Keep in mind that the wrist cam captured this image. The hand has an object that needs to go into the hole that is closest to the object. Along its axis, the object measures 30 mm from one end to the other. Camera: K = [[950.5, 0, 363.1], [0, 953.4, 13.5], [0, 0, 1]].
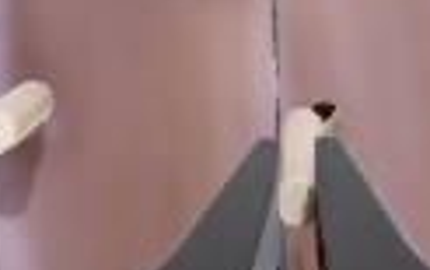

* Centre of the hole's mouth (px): (323,120)
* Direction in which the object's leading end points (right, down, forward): [-0.05, -0.16, 0.99]
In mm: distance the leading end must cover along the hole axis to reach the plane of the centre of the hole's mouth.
Unclear when looking along the axis: roughly 0 to 9 mm. A look from the side would help.
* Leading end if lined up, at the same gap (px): (326,129)
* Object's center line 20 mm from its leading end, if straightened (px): (309,161)
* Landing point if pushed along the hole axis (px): (300,117)
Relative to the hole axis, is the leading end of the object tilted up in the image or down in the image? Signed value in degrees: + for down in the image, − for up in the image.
-3.8
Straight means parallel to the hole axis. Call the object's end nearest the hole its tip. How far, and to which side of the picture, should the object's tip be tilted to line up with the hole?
3.4° to the left
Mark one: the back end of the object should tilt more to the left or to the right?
right
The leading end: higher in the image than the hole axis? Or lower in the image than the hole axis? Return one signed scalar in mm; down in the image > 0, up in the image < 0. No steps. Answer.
-1
